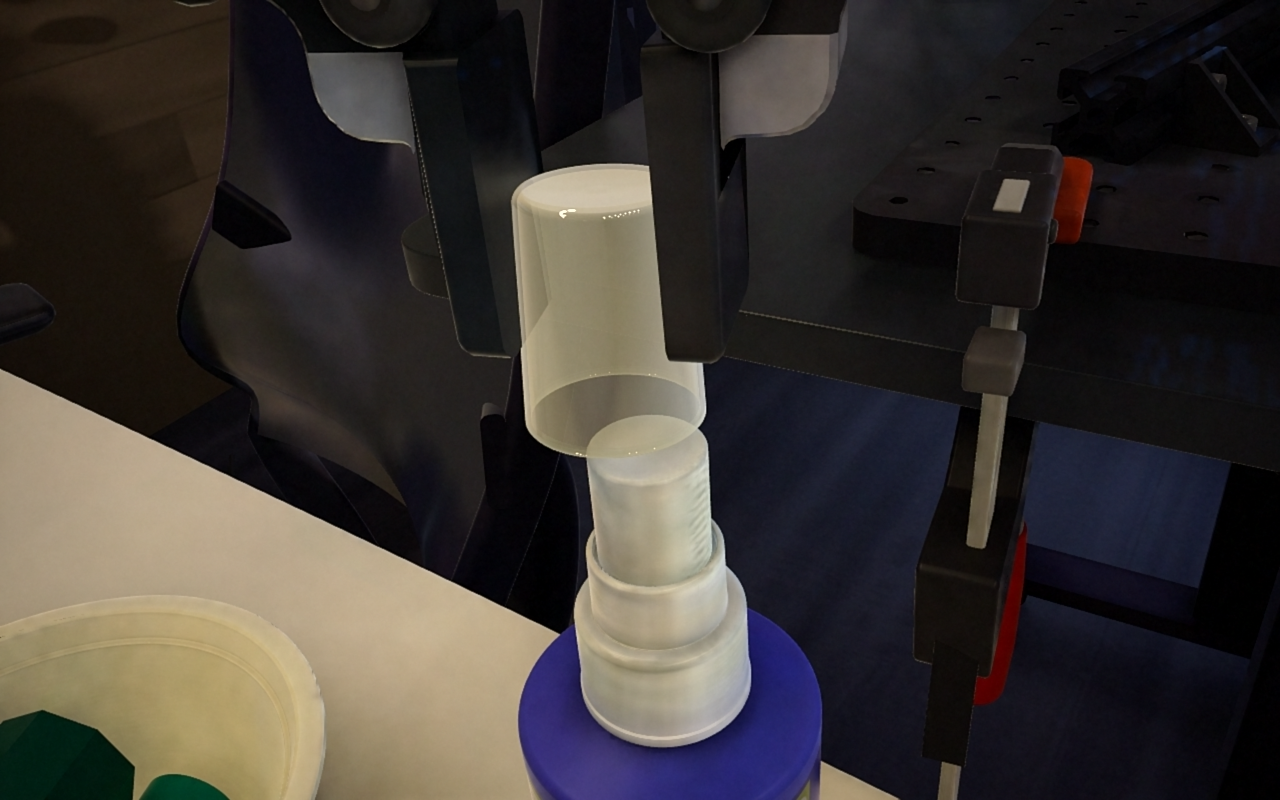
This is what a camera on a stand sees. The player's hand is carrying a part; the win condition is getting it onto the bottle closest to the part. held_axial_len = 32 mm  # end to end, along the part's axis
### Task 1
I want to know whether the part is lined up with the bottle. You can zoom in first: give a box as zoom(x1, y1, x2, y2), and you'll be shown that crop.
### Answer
zoom(370, 90, 870, 590)
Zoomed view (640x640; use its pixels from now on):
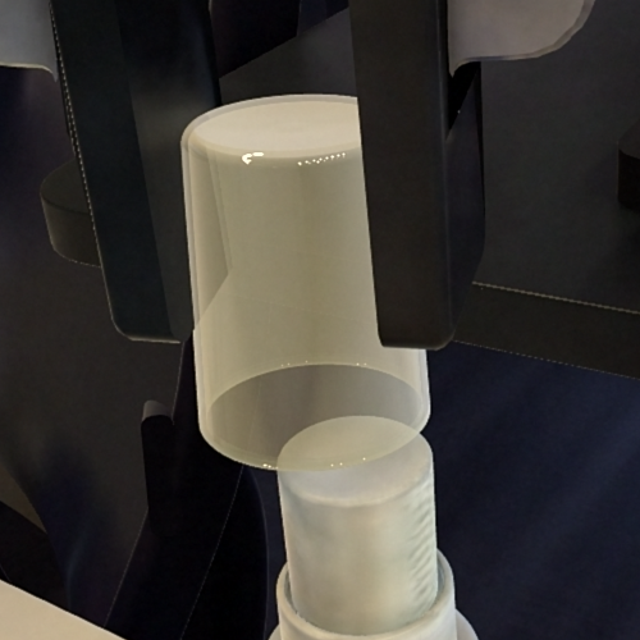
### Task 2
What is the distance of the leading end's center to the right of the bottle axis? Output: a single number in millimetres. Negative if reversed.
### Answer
-3.7
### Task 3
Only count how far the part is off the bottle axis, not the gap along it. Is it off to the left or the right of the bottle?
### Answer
left
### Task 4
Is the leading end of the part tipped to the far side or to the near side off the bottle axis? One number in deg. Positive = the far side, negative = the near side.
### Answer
-5
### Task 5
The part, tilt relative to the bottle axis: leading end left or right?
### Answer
left
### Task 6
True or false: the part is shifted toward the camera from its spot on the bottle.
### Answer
True
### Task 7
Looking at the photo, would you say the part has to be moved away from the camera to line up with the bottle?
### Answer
Yes
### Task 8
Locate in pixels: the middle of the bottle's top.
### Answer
(353, 455)
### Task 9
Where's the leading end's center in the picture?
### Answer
(314, 412)
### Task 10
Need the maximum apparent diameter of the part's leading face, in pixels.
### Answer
231 px
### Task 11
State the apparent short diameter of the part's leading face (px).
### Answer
109 px
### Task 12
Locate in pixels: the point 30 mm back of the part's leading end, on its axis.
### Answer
(294, 137)
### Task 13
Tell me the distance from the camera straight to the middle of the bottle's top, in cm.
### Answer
14.5 cm
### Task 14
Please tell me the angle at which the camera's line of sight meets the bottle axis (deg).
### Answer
55°
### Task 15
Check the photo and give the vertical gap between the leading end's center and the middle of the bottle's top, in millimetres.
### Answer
7.1 mm
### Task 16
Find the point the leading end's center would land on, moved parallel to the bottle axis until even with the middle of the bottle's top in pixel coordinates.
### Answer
(320, 467)
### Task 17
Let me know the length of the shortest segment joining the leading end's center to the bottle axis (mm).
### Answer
4.1 mm
